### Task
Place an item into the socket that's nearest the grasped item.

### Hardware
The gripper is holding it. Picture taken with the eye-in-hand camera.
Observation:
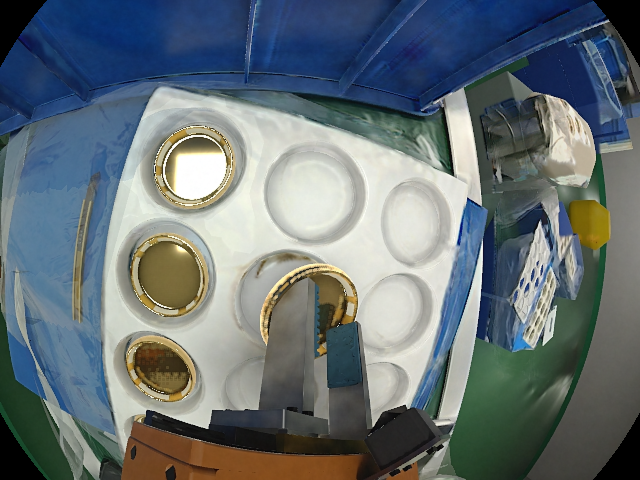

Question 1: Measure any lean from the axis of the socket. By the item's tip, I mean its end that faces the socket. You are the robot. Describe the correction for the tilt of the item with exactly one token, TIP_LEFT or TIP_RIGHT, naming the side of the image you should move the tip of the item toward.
TIP_RIGHT
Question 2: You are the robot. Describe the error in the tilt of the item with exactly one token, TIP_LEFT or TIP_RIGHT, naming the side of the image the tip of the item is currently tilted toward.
TIP_LEFT
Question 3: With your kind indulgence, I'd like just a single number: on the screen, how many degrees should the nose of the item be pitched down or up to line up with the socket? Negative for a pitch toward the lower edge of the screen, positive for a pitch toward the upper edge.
-11°
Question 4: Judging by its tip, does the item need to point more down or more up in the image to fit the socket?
down
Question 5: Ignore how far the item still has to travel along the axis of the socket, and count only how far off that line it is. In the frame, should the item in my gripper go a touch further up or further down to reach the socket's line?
down
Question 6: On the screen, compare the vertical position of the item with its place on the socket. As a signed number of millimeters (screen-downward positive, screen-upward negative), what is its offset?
-4.1 mm
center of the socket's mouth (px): [290, 303]
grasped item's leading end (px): [308, 311]
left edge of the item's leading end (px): [259, 322]
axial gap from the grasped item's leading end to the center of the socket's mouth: 0.0343 m
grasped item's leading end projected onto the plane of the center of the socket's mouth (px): [297, 297]
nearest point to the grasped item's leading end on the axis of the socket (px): [299, 318]
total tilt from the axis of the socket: 19°
